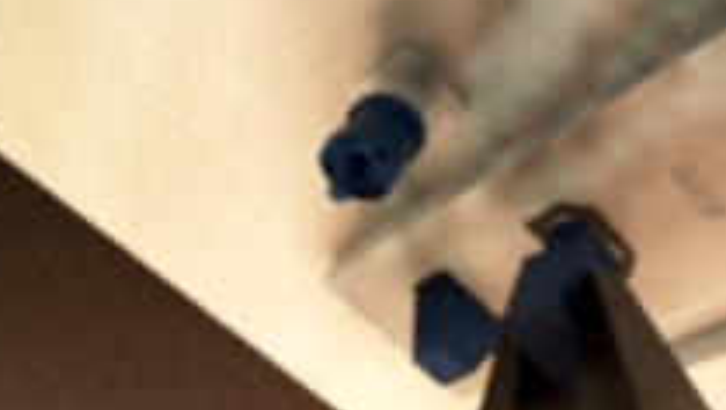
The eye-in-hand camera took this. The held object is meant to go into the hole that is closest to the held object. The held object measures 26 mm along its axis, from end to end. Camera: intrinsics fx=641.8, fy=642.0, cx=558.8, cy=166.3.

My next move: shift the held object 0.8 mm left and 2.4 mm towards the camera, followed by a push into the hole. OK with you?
No. That move goes the wrong way. Swing the held object's tail end 2° right, pivoting on its leading end. Shift the held object 0.8 mm left and 2.4 mm away from the camera. Then push it straight in.
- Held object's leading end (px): [589, 249]
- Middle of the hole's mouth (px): [586, 247]
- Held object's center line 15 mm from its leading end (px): [575, 305]
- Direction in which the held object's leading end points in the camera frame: [0.21, -0.56, 0.80]
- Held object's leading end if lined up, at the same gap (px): [584, 257]
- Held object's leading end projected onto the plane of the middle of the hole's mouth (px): [591, 239]
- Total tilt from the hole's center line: 3°
